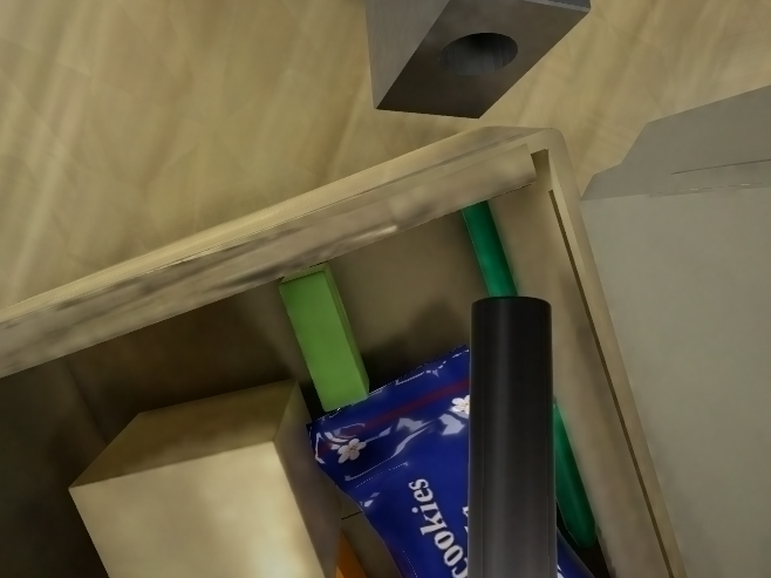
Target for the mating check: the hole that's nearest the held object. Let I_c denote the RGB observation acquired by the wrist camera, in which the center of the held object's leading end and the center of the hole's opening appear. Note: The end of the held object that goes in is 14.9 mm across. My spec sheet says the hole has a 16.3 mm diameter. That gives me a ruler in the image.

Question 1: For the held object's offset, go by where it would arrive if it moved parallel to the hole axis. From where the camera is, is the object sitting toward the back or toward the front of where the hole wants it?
front
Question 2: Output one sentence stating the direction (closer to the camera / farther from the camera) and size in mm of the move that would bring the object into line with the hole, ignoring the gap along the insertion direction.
Move it 2.0 mm farther from the camera.
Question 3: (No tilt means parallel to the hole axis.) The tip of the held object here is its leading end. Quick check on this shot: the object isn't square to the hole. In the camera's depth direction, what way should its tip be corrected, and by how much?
Toward the camera, 4.5°
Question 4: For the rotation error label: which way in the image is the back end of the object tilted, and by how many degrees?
Left, 6.6°
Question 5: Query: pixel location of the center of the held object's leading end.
(510, 303)
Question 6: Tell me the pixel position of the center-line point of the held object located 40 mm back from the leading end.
(511, 534)
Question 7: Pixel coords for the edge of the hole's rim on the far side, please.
(480, 74)
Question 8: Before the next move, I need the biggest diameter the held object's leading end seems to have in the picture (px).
81 px
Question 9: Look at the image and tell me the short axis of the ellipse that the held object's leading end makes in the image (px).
17 px
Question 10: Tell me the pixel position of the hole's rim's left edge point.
(438, 61)
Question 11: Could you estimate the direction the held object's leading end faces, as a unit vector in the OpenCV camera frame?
[0.03, -0.96, 0.26]
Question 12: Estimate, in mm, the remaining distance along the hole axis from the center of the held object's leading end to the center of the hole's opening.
52.2 mm
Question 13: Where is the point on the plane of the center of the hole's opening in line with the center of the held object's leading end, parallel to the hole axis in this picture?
(479, 49)
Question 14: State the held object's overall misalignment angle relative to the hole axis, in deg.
7.9 degrees
